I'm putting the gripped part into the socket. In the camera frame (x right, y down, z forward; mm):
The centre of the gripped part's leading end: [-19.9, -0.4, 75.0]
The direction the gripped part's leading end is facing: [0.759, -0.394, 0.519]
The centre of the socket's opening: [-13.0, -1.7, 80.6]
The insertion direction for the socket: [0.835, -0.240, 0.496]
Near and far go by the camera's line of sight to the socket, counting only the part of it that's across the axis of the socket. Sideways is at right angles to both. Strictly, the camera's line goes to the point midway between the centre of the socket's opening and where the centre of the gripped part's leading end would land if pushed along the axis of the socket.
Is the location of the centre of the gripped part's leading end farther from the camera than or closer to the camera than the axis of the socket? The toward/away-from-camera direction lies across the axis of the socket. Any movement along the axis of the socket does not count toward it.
closer

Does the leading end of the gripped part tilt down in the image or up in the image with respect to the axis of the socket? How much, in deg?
up, 10 degrees

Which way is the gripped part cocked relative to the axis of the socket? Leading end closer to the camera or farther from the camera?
farther

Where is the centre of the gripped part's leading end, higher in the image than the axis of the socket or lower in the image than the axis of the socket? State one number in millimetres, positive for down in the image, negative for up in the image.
-0.7
